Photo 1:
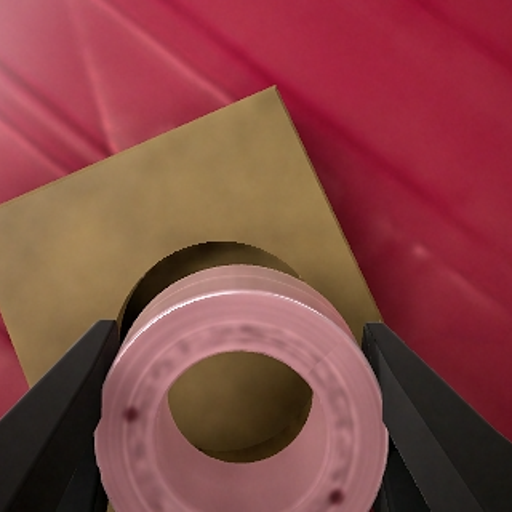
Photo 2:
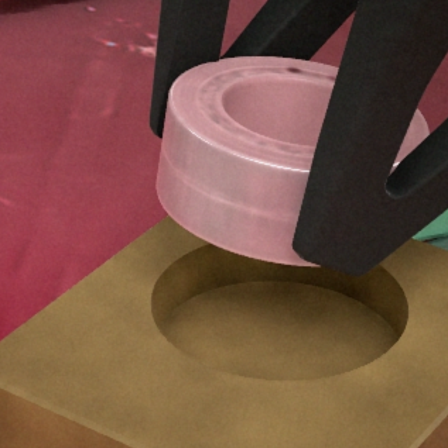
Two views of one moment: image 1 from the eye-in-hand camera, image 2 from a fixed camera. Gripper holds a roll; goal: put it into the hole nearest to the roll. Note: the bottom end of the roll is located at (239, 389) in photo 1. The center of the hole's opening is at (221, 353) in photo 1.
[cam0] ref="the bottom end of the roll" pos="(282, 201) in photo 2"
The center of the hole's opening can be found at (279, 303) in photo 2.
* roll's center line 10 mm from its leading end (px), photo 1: (240, 416)
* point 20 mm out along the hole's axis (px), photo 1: (220, 380)
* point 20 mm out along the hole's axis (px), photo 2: (284, 199)
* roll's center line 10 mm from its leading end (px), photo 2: (292, 147)
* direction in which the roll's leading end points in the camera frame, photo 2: [-0.13, 0.87, 0.48]
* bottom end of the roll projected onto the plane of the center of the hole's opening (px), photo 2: (278, 290)
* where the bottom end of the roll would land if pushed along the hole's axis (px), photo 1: (237, 364)

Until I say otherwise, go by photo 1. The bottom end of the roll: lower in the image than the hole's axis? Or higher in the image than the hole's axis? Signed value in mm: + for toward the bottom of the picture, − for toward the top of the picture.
2

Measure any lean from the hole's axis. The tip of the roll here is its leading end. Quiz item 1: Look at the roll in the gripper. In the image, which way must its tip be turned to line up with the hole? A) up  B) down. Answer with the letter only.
B

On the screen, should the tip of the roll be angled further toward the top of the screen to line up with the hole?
No

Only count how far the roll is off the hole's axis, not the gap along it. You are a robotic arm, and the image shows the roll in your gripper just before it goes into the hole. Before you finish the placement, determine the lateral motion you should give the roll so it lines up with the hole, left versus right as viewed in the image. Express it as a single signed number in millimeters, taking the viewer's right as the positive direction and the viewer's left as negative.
-3 mm

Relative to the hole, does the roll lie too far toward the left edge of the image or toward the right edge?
It lies too far toward the right edge.

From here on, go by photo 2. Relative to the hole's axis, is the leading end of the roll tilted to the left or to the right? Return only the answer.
left

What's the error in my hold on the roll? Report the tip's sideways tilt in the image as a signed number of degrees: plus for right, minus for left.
-7°

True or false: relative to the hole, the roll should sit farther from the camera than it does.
False
